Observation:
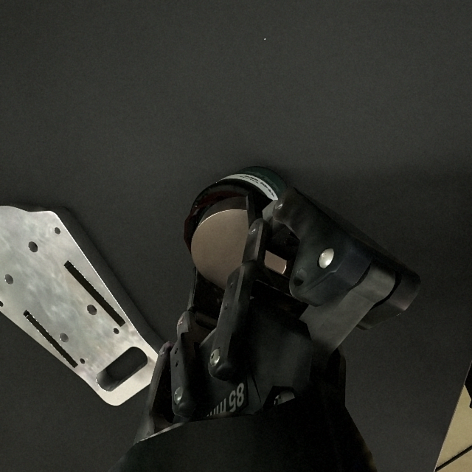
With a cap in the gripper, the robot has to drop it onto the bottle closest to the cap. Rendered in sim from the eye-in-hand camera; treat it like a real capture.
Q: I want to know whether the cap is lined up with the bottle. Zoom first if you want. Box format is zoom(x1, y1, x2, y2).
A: zoom(170, 70, 430, 330)
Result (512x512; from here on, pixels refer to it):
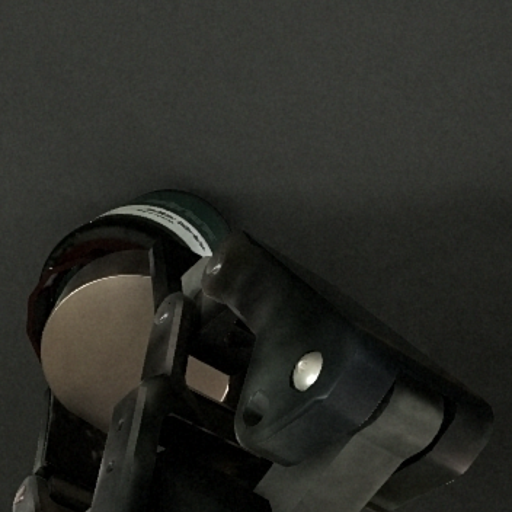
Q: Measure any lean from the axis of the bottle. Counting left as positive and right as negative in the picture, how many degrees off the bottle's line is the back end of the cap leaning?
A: -8.8°
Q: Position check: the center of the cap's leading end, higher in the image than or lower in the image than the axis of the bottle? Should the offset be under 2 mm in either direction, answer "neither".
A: higher
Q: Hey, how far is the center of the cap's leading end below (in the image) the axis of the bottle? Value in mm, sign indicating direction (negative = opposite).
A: -5
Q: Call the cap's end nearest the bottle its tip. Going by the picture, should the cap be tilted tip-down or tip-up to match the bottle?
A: tip-down
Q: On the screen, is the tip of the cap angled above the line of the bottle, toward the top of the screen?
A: Yes
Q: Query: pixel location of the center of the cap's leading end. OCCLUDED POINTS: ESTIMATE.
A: [142, 333]
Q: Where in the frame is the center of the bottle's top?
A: [92, 329]
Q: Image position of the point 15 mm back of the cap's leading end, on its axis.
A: [136, 357]
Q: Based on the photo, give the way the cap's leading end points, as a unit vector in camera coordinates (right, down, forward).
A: [0.14, -0.46, 0.88]
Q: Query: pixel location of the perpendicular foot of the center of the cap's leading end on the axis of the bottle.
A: [78, 341]
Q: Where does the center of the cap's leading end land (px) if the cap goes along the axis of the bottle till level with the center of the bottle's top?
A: [153, 320]
